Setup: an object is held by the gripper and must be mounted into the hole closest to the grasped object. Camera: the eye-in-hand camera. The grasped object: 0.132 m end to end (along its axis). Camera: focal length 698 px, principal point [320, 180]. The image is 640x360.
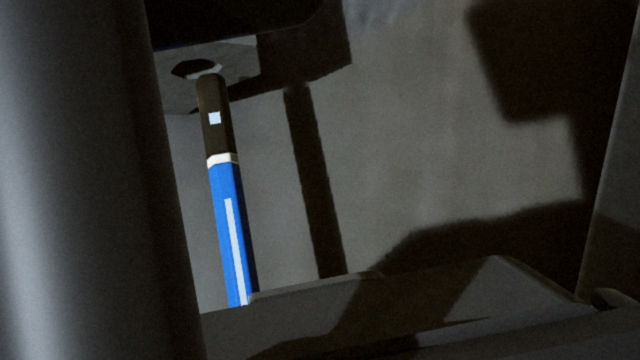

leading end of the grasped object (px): [209, 75]
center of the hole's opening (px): [196, 69]
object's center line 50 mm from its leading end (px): [238, 260]
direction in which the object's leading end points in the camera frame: [-0.18, -0.95, 0.24]
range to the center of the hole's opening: 19.3 cm
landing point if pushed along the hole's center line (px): [207, 65]

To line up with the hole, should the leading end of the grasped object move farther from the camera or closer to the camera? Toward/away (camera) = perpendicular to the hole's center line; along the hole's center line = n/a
farther

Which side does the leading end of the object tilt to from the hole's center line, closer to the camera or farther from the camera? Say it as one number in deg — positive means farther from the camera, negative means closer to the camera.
+1

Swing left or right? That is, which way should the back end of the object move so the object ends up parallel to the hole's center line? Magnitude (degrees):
left, 1 deg
